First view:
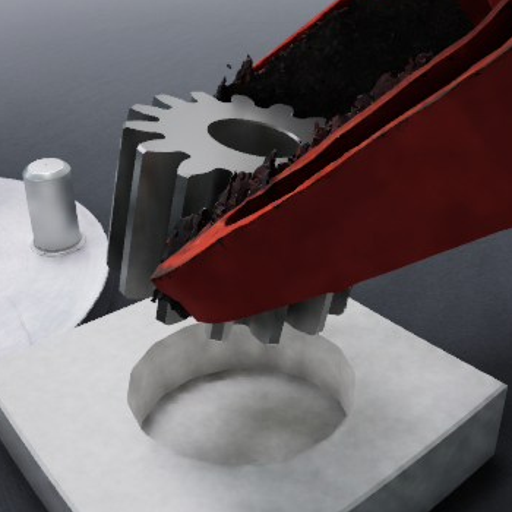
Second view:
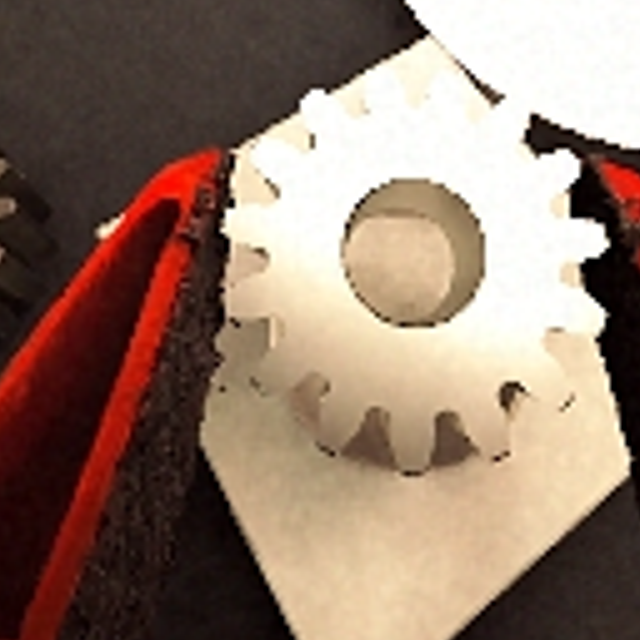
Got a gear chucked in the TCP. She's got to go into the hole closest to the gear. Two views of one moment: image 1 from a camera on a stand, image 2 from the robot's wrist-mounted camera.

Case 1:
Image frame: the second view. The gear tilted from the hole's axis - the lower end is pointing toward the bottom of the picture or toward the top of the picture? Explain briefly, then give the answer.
Lower end at (398, 263)
20 mm back along its center line: (410, 253)
If it were straight, that would be at (407, 214)
The difference has a component of 37.9 px toward the bottom of the picture
At about 8.58 px/mm, that's 37.9 / 8.58 = 4.4 mm
Its tail end leans asin(4.4 / 20) = 13° that way, so its lower end points toward the top of the picture
Answer: up

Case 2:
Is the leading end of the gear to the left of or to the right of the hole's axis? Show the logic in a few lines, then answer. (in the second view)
Lower end at (398, 263), hole at (403, 316)
Gap along the axis ≈ 27.9 mm
Pushed straight in, it lands at (389, 310)
Its miss has a component of 14.5 px left
Scale that way ≈ 5.96 px/mm
Offset = 14.5 / 5.96 = 2.4 mm
Answer: left

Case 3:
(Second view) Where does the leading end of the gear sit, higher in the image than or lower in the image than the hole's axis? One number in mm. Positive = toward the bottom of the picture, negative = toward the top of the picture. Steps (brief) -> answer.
Lower end at (398, 263), hole at (403, 316)
Gap along the axis ≈ 27.9 mm
Pushed straight in, it lands at (389, 310)
Its miss has a component of 5.2 px toward the top of the picture
Scale that way ≈ 6.26 px/mm
Offset = 5.2 / 6.26 = 0.8 mm
Answer: -0.8

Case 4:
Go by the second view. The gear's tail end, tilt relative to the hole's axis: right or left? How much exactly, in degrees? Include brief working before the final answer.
Lower end at (398, 263)
20 mm back along its center line: (410, 253)
If it were straight, that would be at (407, 214)
The difference has a component of 1.0 px right
At about 8.67 px/mm, that's 1.0 / 8.67 = 0.1 mm
Its tail end leans asin(0.1 / 20) = 0° that way
Answer: 0°
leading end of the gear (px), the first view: (228, 271)
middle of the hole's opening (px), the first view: (241, 382)
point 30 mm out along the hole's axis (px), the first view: (231, 253)
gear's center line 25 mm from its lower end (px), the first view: (255, 138)
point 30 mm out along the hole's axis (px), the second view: (417, 265)
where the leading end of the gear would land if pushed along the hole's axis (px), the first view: (237, 390)

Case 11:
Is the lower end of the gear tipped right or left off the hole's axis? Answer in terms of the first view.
left

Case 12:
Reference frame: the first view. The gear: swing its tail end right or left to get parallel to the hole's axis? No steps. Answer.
left
